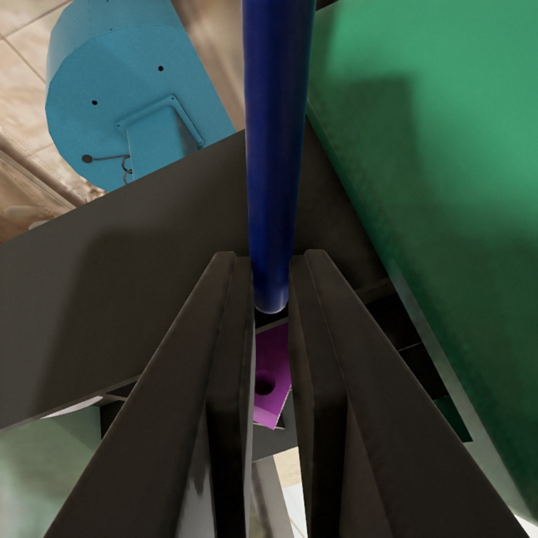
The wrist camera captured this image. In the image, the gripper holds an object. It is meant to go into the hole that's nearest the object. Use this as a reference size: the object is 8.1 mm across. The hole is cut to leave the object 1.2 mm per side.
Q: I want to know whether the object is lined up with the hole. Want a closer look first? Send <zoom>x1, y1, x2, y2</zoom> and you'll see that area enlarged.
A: <zoom>170, 180, 460, 470</zoom>
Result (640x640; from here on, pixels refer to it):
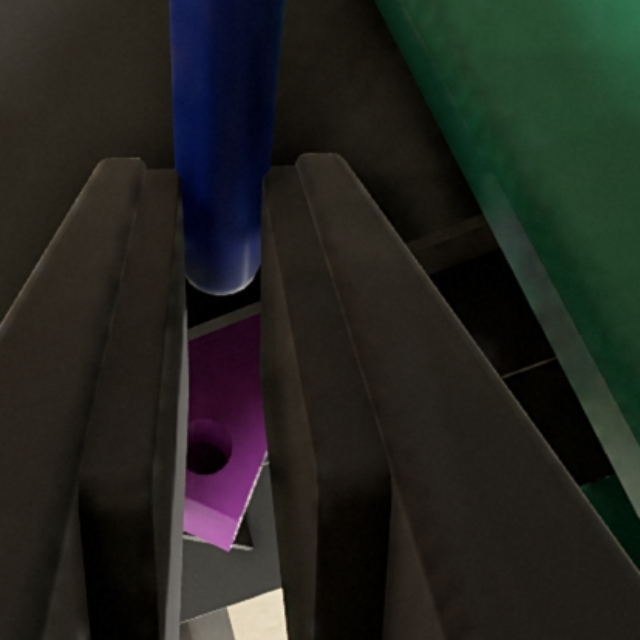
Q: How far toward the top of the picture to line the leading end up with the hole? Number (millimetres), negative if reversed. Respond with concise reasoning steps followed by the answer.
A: Leading end at (219, 270), hole at (204, 446)
Gap along the axis ≈ 82.9 mm
Pushed straight in, it lands at (201, 469)
Its miss has a component of 22.7 px toward the bottom of the picture
Scale that way ≈ 5.46 px/mm
Offset = 22.7 / 5.46 = 4.2 mm
So: +4.2
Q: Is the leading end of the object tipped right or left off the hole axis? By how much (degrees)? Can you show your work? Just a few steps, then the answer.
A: Leading end at (219, 270)
20 mm back along its center line: (223, 127)
If it were straight, that would be at (229, 159)
The difference has a component of 5.4 px left
At about 12.4 px/mm, that's 5.4 / 12.4 = 0.4 mm
Its tail end leans asin(0.4 / 20) = 1° that way, so its leading end points right
So: 1° right
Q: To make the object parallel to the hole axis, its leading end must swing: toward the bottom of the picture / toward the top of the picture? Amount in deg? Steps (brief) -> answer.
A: Leading end at (219, 270)
20 mm back along its center line: (223, 127)
If it were straight, that would be at (229, 159)
The difference has a component of 34.2 px toward the top of the picture
At about 10.19 px/mm, that's 34.2 / 10.19 = 3.4 mm
Its tail end leans asin(3.4 / 20) = 10° that way, so its leading end points toward the bottom of the picture
So: 10° up
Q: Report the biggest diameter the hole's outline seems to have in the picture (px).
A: 56
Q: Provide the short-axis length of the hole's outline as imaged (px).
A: 55
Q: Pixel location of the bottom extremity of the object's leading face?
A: (219, 302)
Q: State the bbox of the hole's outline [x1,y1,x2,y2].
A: [176, 418, 232, 475]
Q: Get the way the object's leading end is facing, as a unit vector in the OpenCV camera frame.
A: [-0.02, 0.66, 0.75]
